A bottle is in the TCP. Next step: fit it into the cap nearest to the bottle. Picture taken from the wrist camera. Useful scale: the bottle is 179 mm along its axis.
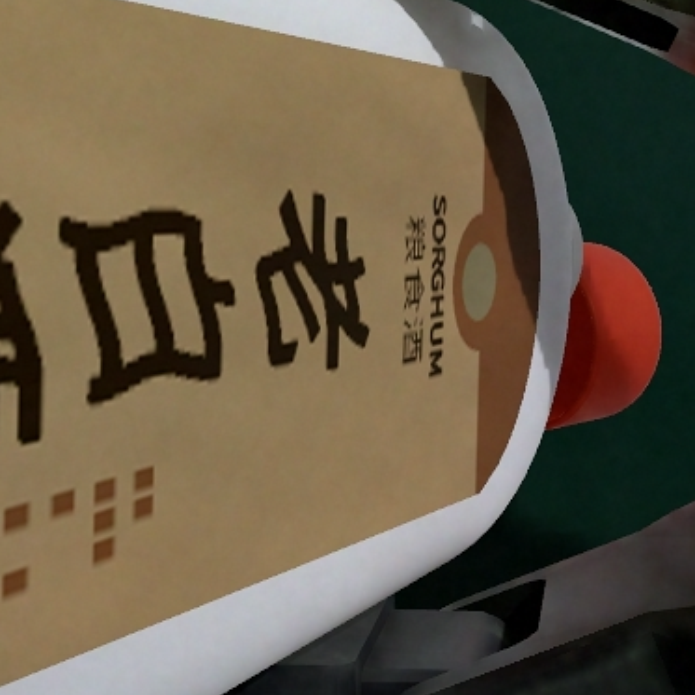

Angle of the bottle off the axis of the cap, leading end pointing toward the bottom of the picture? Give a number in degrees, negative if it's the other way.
-1.9
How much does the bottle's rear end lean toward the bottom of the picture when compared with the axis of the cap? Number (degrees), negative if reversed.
1.9
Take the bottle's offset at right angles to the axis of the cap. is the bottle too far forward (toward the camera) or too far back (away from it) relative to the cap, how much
too far forward, 7 mm
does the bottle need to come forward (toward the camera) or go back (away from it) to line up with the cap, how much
back, 7 mm
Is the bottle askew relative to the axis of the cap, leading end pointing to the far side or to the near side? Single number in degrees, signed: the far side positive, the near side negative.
18.3
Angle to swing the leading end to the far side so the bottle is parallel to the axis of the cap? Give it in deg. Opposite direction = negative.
-18.3
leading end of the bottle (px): x=507, y=250
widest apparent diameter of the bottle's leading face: 164 px
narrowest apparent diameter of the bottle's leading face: 151 px
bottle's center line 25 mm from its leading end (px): x=435, y=256
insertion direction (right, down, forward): [0.62, 0.00, 0.78]
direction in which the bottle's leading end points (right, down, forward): [0.34, 0.00, 0.94]
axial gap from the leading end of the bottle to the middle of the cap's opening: 10 mm
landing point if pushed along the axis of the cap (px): x=552, y=248
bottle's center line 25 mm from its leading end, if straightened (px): x=384, y=254
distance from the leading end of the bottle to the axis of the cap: 15 mm
